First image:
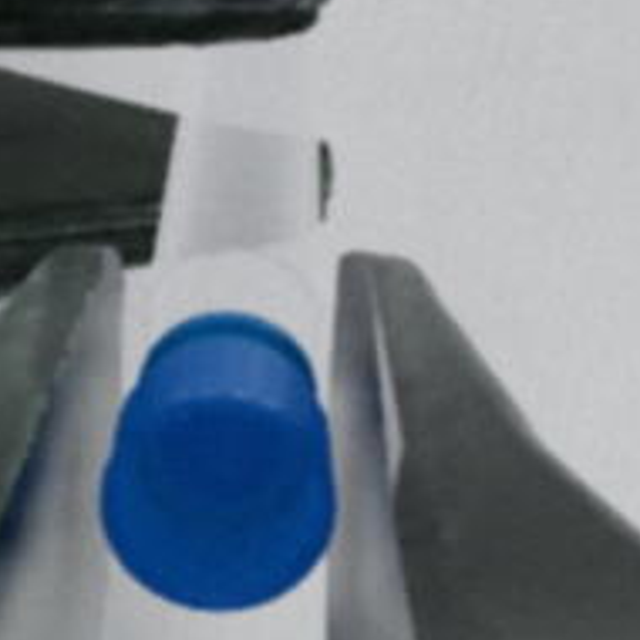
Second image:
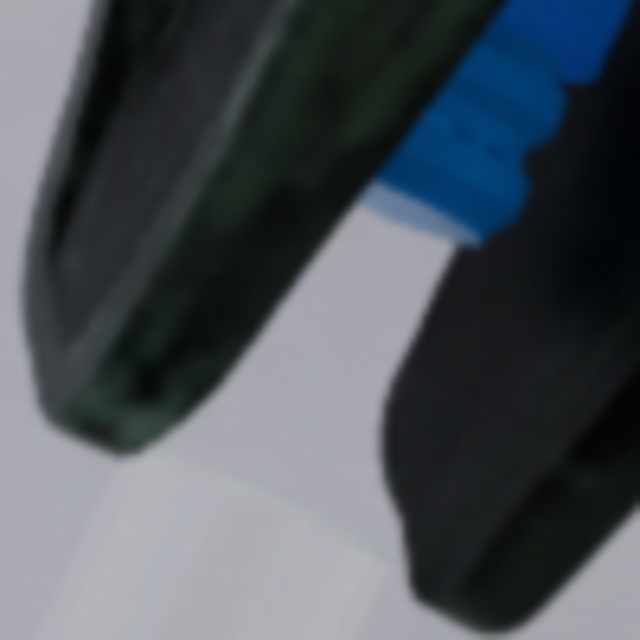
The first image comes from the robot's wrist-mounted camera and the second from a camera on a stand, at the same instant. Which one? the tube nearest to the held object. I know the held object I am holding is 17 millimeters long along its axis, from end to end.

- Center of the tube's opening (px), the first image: (230, 329)
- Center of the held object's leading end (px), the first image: (227, 386)
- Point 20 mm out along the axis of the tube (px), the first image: (218, 476)
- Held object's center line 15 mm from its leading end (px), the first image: (218, 492)
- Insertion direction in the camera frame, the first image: [0.03, -0.34, 0.94]
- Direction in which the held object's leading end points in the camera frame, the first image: [0.03, -0.27, 0.96]
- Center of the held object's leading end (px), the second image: (382, 200)
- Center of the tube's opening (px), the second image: (263, 495)
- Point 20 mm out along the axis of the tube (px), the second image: (468, 62)
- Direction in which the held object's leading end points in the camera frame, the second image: [-0.38, 0.91, -0.18]
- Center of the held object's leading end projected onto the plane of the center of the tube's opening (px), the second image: (246, 488)
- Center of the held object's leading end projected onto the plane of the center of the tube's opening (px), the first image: (235, 294)

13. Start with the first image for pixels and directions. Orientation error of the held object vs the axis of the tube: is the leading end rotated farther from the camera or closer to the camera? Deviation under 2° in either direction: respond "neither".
Farther

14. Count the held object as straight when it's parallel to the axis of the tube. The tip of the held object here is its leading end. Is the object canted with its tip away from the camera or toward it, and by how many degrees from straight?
Tip away from the camera, 4°

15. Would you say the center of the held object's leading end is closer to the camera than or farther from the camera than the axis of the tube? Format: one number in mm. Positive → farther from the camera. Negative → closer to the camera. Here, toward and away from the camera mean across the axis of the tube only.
-3
